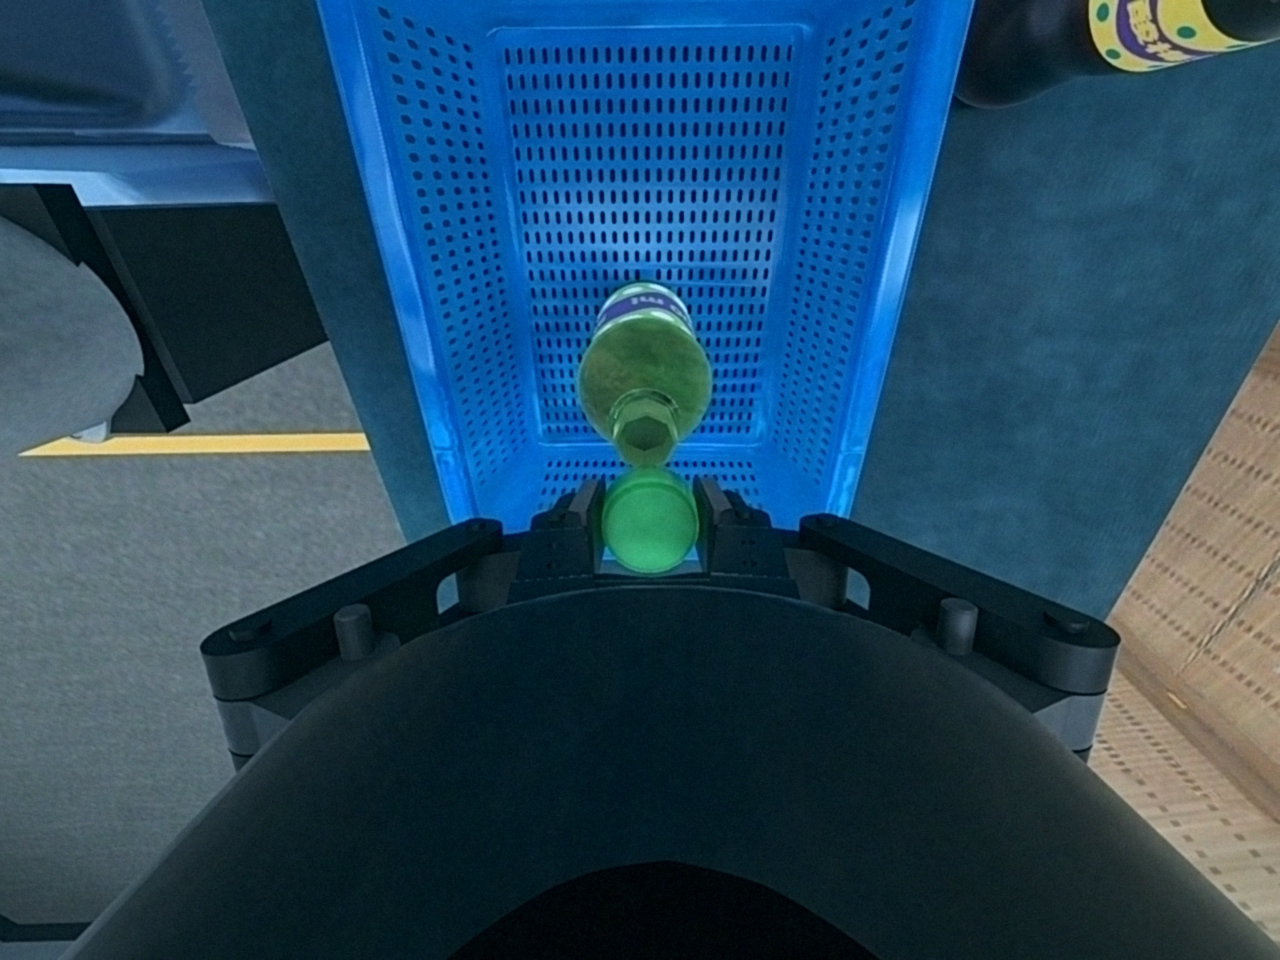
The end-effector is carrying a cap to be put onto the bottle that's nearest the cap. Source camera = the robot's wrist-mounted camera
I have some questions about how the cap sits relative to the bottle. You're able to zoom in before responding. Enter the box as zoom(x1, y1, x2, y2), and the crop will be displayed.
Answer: zoom(550, 390, 760, 600)
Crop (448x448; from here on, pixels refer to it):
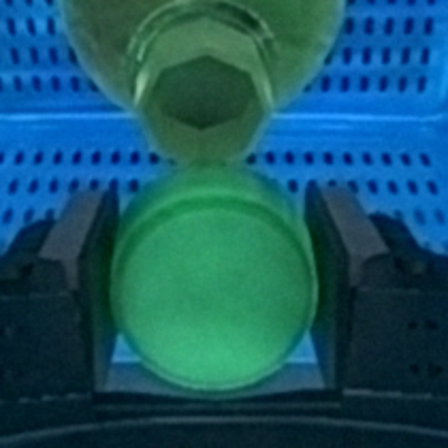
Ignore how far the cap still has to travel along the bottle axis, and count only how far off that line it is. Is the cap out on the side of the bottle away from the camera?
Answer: Yes
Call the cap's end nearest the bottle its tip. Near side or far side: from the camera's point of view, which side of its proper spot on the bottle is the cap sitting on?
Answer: Far side
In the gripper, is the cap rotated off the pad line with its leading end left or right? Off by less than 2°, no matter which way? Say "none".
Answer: none
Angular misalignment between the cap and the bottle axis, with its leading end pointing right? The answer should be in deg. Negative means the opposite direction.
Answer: -0.4
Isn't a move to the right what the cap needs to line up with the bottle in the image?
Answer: No
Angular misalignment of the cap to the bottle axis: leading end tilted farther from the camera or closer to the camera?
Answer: Farther
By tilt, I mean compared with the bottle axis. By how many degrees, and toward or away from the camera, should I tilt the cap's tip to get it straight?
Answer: 15.0 degrees, toward the camera.
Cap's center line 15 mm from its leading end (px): (213, 288)
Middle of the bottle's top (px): (203, 111)
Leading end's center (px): (211, 254)
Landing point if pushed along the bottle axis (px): (209, 146)
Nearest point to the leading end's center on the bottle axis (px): (205, 214)
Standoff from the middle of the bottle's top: 35.7 mm
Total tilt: 15.0°
